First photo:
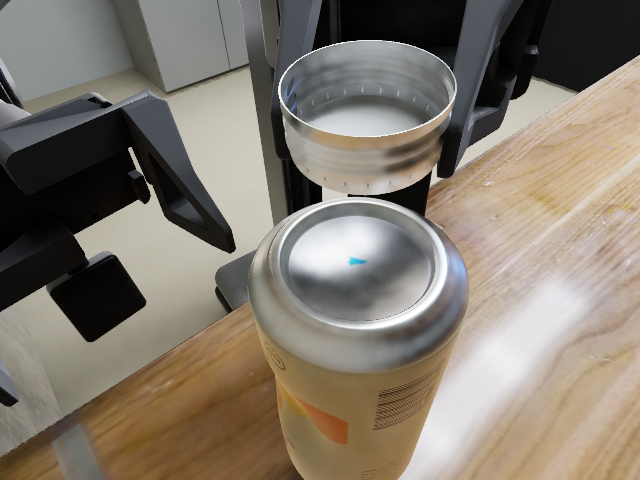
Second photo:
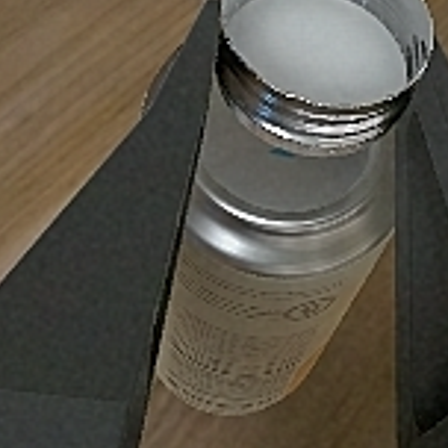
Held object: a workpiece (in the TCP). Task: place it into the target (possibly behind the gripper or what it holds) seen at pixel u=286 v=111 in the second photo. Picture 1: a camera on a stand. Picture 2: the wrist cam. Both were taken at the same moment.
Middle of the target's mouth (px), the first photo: (357, 253)
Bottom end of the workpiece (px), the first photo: (364, 144)
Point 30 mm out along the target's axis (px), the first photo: (362, 169)
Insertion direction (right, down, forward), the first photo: [0.03, 0.69, 0.72]
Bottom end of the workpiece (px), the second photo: (310, 69)
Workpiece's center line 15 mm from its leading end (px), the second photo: (325, 19)
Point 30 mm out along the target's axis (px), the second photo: (306, 36)
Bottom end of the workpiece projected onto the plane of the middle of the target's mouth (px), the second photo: (287, 146)
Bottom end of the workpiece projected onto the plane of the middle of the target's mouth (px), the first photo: (359, 233)

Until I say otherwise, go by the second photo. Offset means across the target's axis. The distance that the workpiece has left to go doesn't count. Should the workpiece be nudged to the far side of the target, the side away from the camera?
Yes

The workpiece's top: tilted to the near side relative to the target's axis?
No

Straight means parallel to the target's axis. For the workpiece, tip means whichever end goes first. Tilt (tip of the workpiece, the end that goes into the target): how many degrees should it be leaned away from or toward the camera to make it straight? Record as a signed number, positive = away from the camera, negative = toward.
5°

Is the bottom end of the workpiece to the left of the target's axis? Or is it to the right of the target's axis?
Right

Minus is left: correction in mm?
-3 mm
